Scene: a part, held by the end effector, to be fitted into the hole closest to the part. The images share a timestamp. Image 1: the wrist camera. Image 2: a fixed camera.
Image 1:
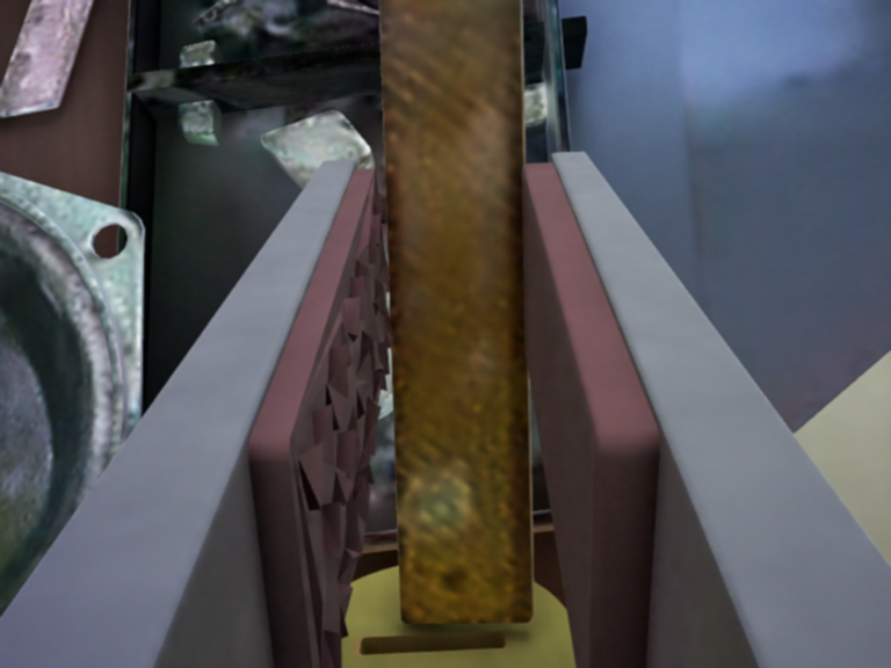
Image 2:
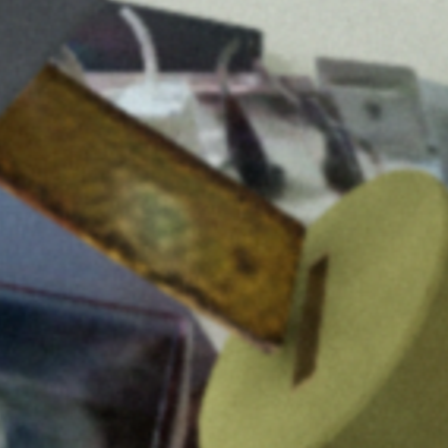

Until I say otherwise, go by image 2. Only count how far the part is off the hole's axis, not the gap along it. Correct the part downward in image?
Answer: Yes

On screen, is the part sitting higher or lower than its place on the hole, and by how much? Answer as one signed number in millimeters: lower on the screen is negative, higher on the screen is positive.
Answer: +1 mm

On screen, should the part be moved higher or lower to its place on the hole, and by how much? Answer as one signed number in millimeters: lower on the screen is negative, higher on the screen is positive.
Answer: -1 mm

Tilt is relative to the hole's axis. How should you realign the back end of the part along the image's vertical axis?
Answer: Tilt it up

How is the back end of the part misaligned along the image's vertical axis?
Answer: Tilted down

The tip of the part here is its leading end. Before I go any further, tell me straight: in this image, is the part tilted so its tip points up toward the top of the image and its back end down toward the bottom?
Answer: Yes

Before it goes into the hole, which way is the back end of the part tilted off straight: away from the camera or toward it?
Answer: The back end is tilted 5° away from the camera.

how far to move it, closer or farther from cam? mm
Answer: closer, 4 mm

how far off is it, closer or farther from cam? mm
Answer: farther, 4 mm

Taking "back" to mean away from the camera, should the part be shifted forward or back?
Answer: forward
